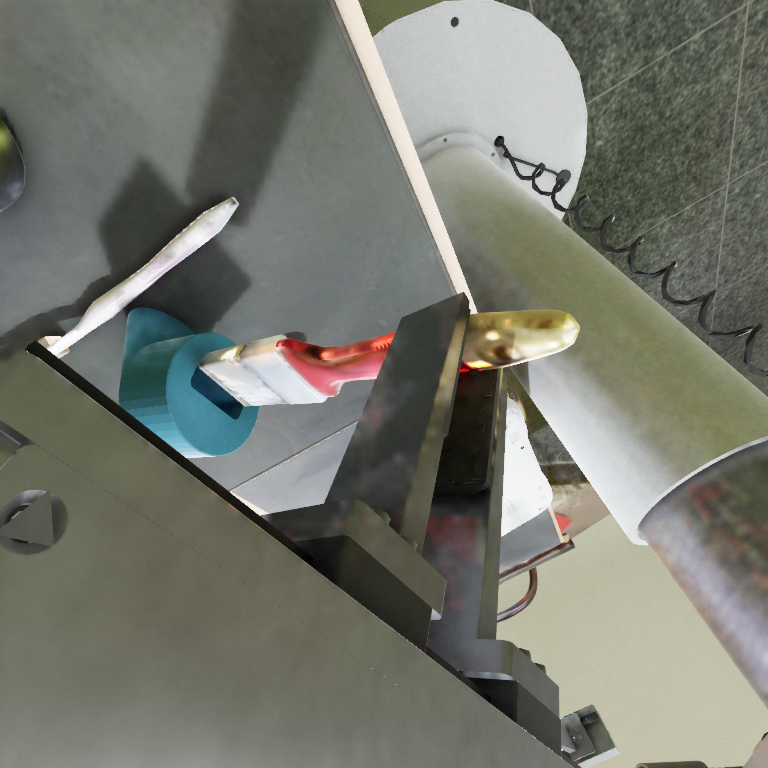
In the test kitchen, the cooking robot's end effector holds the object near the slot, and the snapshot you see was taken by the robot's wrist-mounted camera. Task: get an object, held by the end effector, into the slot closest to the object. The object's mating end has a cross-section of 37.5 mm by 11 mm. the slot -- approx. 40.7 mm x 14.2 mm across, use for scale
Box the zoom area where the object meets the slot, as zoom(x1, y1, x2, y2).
zoom(90, 180, 480, 570)
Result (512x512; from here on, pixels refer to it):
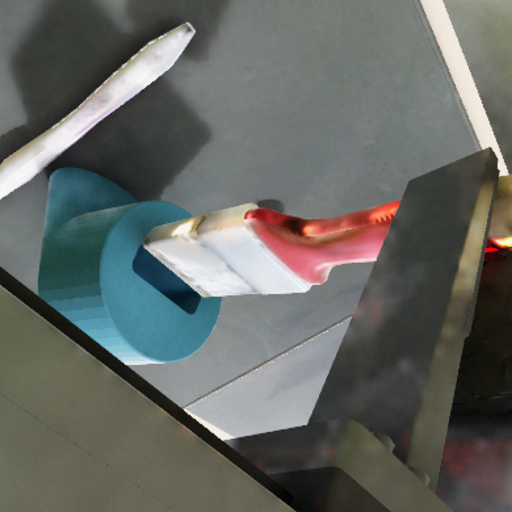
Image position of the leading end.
(178, 263)
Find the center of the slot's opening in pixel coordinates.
(168, 280)
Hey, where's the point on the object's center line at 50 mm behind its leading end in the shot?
(242, 253)
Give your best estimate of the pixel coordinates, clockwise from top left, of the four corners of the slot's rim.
(142, 240), (203, 291), (193, 317), (129, 268)
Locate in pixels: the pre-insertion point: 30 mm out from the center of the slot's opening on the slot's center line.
(223, 273)
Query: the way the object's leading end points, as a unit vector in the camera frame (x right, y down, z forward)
[-0.71, 0.07, 0.70]
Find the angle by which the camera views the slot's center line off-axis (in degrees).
45.7°
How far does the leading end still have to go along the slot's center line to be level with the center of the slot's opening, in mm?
7.1 mm
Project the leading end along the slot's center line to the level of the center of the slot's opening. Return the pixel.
(165, 265)
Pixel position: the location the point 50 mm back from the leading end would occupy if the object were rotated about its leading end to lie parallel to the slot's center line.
(274, 249)
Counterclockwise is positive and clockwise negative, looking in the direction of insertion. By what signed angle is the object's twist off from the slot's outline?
-8.1°
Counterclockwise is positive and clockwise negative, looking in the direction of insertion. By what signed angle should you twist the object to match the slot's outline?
+8.1°
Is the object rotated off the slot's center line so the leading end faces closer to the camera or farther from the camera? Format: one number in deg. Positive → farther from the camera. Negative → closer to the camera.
+19.4
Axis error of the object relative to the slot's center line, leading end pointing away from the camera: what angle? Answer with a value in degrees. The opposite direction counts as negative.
+19.4
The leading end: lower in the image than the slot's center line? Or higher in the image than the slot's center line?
higher
